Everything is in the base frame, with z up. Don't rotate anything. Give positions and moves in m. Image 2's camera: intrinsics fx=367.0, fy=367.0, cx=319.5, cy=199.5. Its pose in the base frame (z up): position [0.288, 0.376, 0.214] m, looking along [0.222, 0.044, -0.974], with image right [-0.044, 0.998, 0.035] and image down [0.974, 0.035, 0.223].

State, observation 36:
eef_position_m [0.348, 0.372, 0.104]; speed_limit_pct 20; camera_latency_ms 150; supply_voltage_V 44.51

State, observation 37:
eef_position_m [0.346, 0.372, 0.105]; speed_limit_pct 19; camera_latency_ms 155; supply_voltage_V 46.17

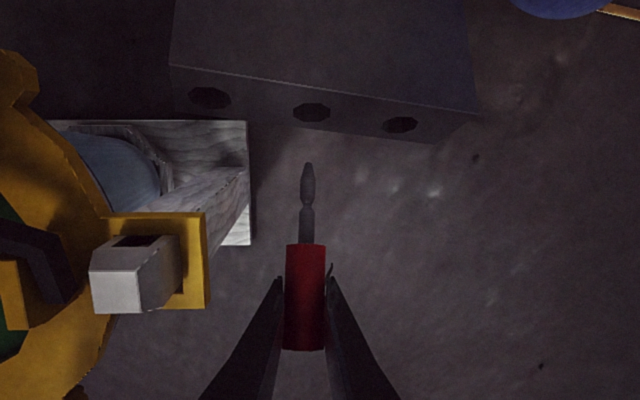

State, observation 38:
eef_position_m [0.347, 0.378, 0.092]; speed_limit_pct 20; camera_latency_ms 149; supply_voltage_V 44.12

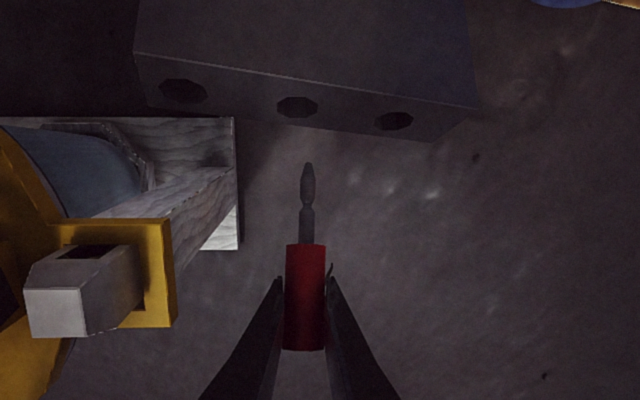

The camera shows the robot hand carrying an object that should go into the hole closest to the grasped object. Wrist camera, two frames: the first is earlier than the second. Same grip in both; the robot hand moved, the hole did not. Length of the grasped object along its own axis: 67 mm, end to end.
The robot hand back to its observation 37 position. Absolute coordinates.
[0.346, 0.372, 0.105]
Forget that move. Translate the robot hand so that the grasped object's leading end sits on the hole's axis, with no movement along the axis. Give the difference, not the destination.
[-0.005, -0.004, 0.009]
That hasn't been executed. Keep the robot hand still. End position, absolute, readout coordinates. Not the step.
[0.347, 0.378, 0.092]
